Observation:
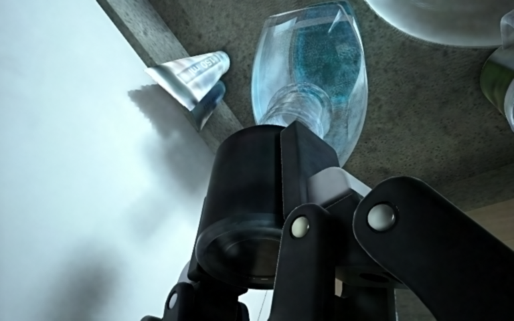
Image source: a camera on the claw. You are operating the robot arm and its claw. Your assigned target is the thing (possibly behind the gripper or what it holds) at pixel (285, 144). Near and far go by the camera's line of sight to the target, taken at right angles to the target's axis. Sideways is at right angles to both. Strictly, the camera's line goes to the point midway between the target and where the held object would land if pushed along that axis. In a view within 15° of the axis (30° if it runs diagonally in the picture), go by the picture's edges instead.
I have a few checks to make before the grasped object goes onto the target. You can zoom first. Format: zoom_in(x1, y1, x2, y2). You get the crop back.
zoom_in(120, 20, 410, 310)
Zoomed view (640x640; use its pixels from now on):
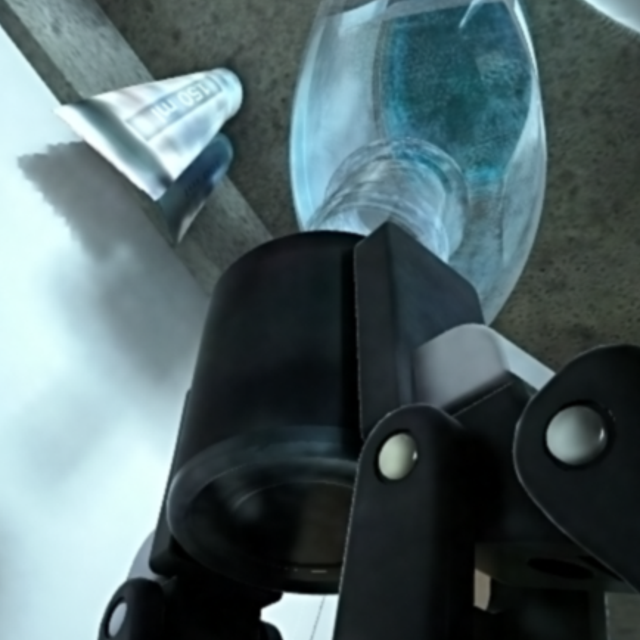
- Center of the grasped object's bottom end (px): (322, 321)
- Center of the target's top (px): (364, 274)
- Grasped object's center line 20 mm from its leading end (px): (317, 406)
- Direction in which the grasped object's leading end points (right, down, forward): [0.06, -0.67, 0.74]
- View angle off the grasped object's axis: 44 deg
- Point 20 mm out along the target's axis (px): (345, 315)
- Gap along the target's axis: 35 mm
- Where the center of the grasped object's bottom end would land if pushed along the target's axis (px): (362, 245)
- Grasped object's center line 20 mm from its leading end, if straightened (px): (289, 383)

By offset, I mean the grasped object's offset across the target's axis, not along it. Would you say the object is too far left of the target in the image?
Yes

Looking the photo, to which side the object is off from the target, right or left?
Left

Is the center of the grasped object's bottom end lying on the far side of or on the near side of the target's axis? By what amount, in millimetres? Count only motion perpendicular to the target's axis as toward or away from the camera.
6 mm to the near side

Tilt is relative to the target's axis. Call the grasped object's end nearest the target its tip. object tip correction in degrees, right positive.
17

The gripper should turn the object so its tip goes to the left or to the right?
So the tip goes to the right.

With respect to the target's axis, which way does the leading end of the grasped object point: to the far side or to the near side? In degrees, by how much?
7 deg to the near side

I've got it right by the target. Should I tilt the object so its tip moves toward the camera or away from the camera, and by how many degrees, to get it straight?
Tip away from the camera, 7°
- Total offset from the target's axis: 7 mm
